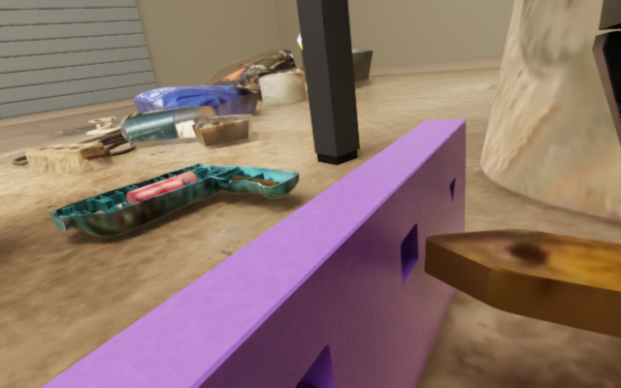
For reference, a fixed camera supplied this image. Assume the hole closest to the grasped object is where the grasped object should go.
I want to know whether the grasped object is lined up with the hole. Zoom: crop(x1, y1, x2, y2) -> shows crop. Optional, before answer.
crop(321, 50, 621, 350)
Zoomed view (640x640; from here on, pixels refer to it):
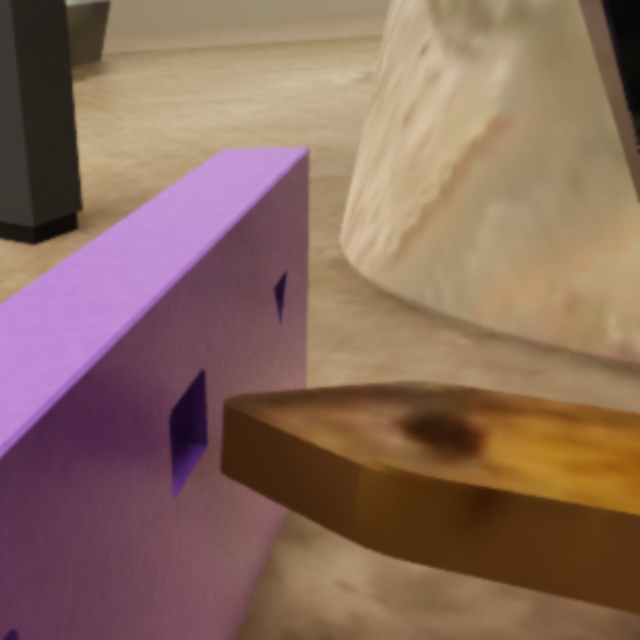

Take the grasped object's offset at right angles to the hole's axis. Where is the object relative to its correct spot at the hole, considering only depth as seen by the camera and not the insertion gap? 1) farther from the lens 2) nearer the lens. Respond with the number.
1

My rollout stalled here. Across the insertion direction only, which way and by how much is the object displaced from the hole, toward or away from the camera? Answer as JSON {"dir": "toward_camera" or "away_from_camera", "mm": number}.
{"dir": "away_from_camera", "mm": 2.6}

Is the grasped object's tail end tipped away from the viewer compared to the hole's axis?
Yes

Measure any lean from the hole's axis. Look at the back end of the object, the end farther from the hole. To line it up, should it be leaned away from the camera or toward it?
Toward it

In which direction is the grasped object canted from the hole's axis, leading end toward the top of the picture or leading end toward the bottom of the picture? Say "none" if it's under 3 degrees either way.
none

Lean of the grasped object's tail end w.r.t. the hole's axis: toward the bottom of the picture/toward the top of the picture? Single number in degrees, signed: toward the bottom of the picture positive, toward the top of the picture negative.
1

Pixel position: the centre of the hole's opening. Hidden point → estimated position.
(189, 430)

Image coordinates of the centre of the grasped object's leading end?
(221, 433)

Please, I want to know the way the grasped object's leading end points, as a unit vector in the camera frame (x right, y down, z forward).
[-0.89, -0.11, 0.45]

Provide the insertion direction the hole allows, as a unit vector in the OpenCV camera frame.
[-0.85, -0.07, 0.52]

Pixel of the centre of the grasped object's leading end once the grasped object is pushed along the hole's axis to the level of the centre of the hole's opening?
(194, 429)
